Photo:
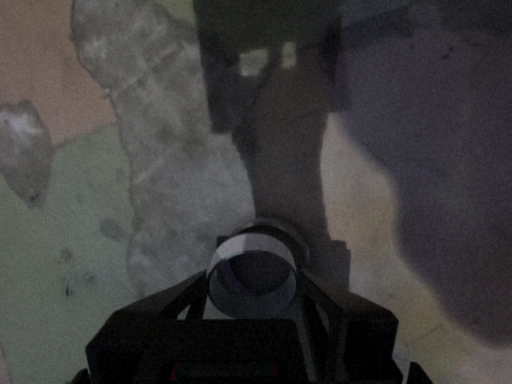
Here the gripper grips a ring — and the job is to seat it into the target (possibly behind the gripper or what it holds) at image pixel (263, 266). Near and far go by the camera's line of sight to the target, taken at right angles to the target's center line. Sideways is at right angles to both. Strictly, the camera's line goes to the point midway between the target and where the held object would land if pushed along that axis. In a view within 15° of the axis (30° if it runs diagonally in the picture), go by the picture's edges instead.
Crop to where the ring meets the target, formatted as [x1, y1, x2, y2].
[180, 150, 360, 330]
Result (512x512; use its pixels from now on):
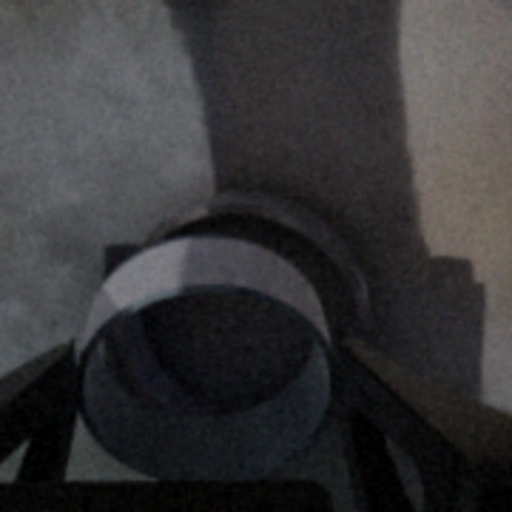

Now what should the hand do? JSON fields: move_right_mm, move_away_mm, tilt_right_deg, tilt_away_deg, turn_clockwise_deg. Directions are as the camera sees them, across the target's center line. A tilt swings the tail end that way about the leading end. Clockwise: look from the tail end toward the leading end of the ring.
{"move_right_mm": 7.7, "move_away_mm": 3.7, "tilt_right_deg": -16, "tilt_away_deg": -11, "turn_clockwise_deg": 0}
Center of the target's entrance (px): [238, 331]
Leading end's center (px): [206, 334]
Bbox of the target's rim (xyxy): [122, 214, 361, 443]
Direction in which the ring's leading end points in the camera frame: [-0.03, -0.39, 0.92]
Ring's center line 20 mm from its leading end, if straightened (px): [189, 372]
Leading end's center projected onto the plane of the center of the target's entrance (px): [217, 308]
